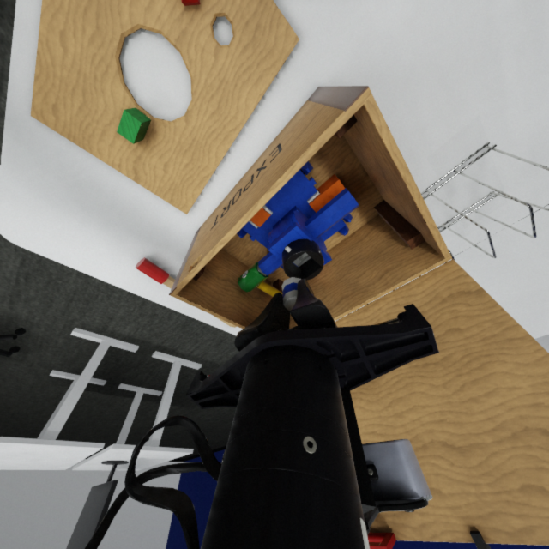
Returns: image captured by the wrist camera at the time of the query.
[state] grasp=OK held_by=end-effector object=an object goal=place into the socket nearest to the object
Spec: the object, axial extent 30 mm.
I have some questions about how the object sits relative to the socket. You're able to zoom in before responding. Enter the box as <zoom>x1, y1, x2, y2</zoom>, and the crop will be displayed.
<zoom>210, 230, 330, 350</zoom>
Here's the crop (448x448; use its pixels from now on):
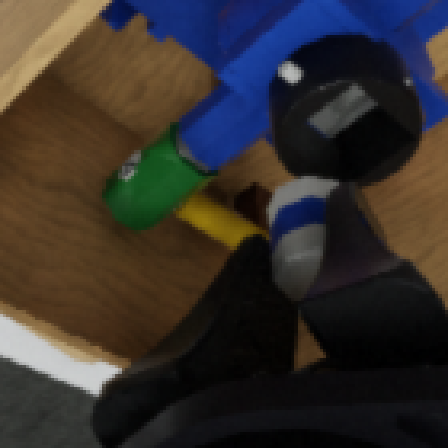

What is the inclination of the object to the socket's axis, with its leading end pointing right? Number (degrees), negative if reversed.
1.3

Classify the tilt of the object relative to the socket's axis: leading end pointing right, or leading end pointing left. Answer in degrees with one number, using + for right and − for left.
1.3

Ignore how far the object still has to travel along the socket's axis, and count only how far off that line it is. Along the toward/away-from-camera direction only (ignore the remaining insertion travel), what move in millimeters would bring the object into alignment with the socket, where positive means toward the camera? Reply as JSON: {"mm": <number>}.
{"mm": 3.7}

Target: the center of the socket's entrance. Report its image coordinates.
x=350, y=139

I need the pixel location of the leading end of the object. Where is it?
x=307, y=200

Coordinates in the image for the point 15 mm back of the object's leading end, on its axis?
x=313, y=239

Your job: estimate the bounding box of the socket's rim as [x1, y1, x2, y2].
[281, 83, 417, 188]

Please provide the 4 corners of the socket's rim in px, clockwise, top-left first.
x=281, y=139, x=355, y=83, x=417, y=138, x=345, y=188

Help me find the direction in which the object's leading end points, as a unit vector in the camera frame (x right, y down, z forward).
[-0.03, -0.68, 0.74]

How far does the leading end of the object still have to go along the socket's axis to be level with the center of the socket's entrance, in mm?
18.2 mm

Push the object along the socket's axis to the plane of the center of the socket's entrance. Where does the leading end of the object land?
x=300, y=158
